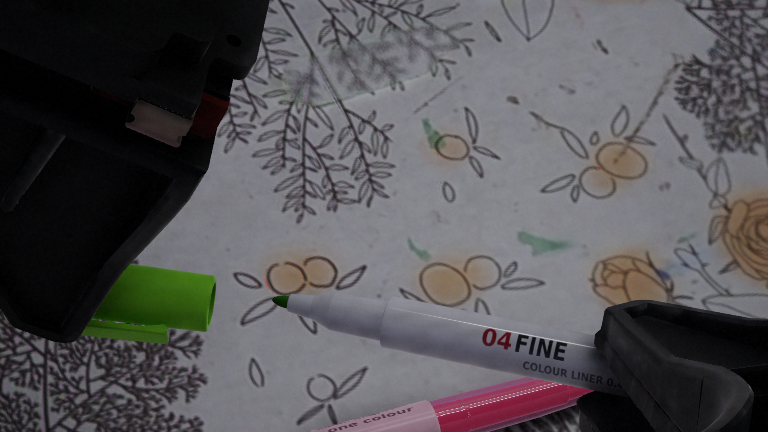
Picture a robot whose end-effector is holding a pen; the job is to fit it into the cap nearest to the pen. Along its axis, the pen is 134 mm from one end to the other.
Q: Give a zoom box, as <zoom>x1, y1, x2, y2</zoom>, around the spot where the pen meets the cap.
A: <zoom>150, 110, 450, 410</zoom>
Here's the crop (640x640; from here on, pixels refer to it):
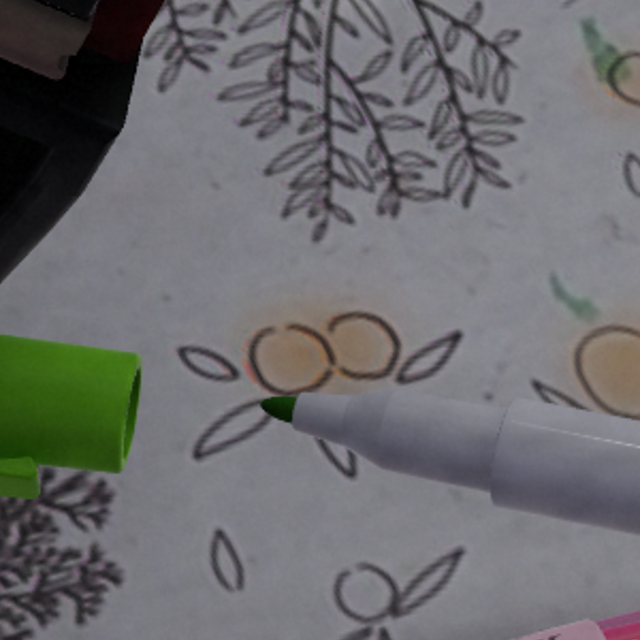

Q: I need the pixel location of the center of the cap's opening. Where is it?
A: (130, 413)

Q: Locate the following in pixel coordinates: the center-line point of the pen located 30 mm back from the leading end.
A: (573, 465)

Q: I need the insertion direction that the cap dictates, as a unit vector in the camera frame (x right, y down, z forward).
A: [-0.99, -0.13, 0.01]

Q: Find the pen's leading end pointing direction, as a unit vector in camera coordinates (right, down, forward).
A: [-0.96, -0.18, 0.22]

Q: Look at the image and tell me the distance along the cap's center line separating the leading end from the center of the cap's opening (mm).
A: 11.4 mm

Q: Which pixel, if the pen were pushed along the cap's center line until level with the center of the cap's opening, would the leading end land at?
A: (139, 387)

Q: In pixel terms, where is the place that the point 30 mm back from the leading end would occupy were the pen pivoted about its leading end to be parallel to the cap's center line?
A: (582, 446)

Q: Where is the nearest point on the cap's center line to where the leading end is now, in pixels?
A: (253, 430)

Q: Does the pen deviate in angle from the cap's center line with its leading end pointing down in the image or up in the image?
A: Up

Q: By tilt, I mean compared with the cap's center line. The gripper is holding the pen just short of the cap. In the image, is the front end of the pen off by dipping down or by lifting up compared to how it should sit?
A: up

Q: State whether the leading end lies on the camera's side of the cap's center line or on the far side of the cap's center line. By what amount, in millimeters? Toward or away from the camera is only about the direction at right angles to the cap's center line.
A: Can't tell exactly from this view: somewhere between 2.0 mm to the camera's side and 9.0 mm to the far side. A closer look or another angle would help.

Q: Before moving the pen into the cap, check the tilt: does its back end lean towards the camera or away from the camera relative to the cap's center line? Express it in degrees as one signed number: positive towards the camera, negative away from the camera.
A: 12

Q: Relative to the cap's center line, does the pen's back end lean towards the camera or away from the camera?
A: Towards

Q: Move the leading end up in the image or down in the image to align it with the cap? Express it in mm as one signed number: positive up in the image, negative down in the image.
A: -2.5

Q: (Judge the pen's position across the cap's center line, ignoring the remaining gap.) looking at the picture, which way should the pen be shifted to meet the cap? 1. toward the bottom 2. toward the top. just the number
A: 1
